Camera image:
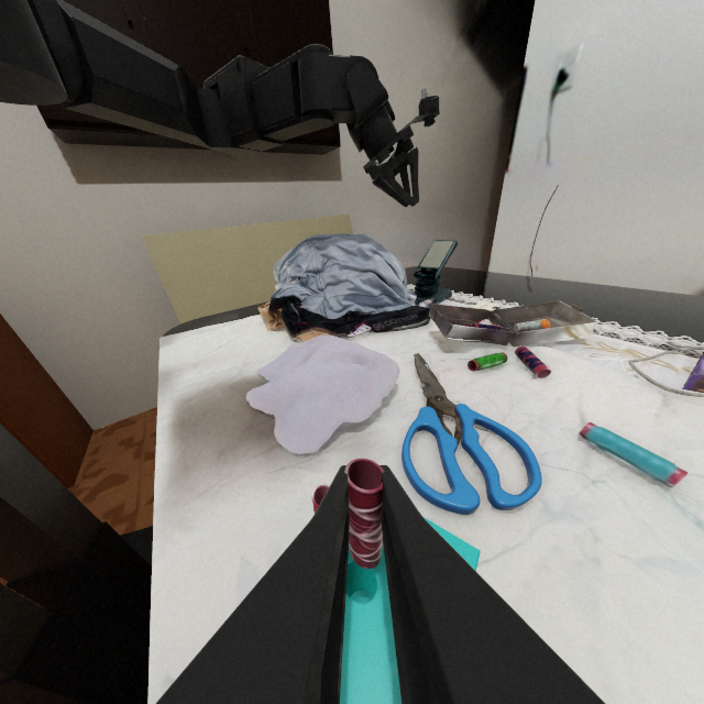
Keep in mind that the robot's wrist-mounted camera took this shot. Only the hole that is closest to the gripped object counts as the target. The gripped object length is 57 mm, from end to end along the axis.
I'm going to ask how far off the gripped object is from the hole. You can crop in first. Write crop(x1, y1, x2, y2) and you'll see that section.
crop(250, 430, 420, 600)
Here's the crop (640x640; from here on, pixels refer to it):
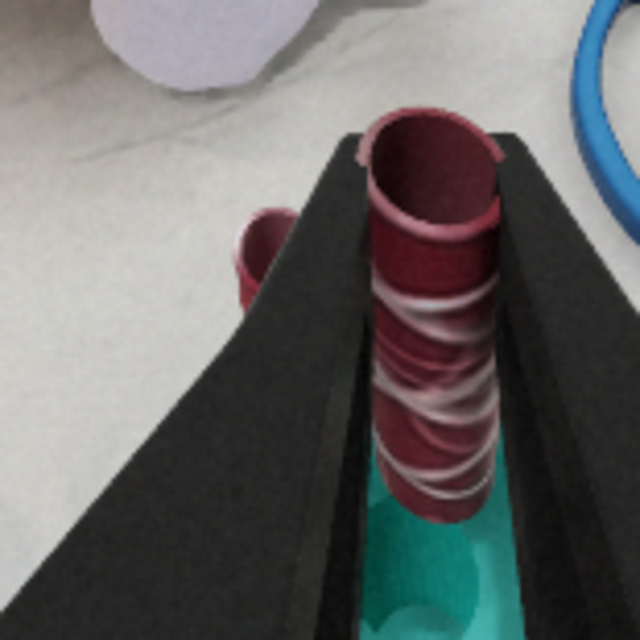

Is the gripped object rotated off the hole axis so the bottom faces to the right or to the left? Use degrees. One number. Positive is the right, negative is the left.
-3

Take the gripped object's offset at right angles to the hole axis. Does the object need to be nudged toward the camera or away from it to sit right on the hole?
Toward it

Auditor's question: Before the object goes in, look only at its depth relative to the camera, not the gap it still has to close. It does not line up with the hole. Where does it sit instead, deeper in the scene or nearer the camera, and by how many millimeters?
Deeper in the scene, 6.8 mm
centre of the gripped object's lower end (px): (433, 456)
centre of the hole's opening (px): (411, 570)
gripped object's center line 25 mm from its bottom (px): (433, 347)
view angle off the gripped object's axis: 23°
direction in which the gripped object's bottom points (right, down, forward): [0.03, 0.88, 0.48]
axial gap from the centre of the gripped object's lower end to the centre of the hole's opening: 10.9 mm
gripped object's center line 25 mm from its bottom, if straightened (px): (421, 347)
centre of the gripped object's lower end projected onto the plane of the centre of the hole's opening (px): (438, 497)
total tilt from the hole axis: 3°
